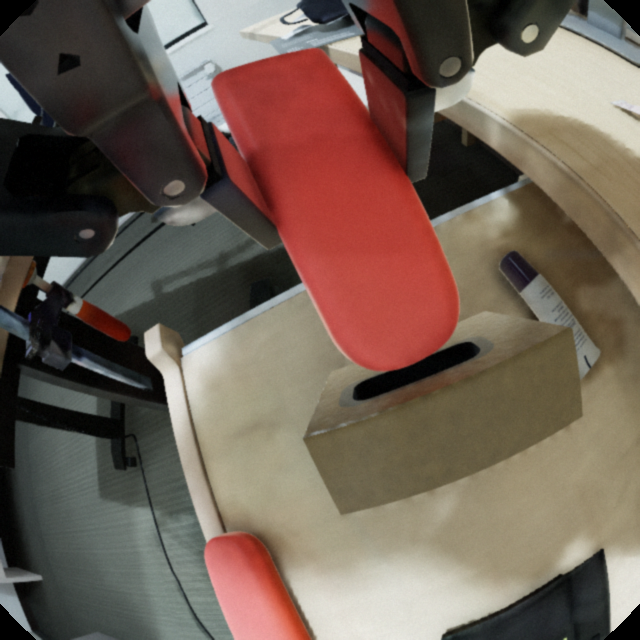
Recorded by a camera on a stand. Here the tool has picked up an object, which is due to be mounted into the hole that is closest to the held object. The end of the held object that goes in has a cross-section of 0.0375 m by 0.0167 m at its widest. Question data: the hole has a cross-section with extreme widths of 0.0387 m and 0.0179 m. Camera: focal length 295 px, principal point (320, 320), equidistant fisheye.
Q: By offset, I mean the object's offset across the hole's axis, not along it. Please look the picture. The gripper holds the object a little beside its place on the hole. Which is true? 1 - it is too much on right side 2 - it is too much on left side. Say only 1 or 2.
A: 1

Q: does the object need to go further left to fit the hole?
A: yes

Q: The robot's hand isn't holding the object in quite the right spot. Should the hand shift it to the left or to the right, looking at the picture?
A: It should shift it to the left.

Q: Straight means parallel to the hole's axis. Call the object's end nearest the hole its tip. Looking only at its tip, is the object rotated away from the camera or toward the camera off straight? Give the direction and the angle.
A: Toward the camera, 3°

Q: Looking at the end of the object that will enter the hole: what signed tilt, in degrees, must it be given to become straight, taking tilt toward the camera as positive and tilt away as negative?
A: -3°

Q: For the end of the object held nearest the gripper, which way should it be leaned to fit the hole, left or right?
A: right

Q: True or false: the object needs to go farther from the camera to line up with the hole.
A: True

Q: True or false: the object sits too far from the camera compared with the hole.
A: False

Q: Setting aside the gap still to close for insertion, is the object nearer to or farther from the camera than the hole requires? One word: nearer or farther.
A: nearer
